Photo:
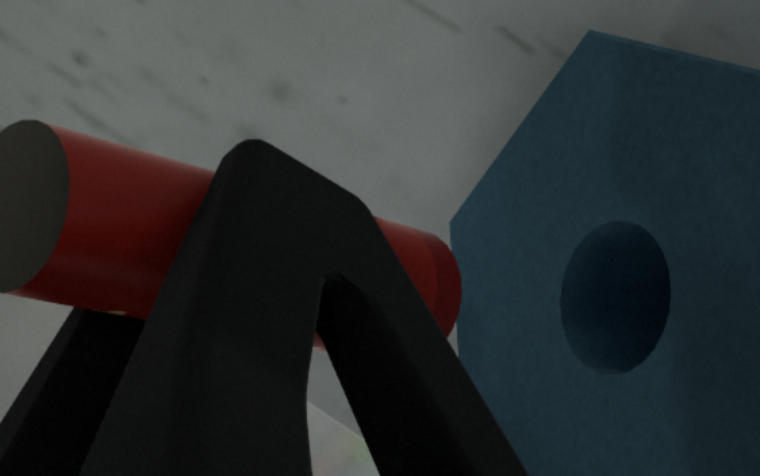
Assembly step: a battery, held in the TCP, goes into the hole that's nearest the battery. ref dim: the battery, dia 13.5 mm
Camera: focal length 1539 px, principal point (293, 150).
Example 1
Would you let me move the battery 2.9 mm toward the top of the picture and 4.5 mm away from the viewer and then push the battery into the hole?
No. Swing the battery's back end 4° toward the bottom of the picture and 14° away from the viewer, pivoting on its leading end. Then make that move, and slide it straight in.
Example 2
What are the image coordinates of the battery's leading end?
(414, 298)
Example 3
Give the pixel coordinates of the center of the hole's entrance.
(613, 297)
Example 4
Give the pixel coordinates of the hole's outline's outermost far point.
(560, 290)
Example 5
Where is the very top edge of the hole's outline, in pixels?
(622, 220)
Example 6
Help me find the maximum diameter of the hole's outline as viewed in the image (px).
155 px
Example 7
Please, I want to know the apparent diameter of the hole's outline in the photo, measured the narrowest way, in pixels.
110 px
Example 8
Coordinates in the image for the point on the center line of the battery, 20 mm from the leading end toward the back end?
(275, 266)
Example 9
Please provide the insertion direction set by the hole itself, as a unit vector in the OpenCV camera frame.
[0.84, 0.15, 0.52]
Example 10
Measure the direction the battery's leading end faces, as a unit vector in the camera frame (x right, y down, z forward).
[0.68, 0.21, 0.70]
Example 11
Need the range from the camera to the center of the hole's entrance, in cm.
17.7 cm
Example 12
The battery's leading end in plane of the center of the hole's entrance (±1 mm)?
No
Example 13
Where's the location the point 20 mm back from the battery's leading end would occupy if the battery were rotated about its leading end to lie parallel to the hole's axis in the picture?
(241, 276)
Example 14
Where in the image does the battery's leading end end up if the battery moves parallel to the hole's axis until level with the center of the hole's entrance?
(639, 327)
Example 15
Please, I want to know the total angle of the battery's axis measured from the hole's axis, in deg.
14°
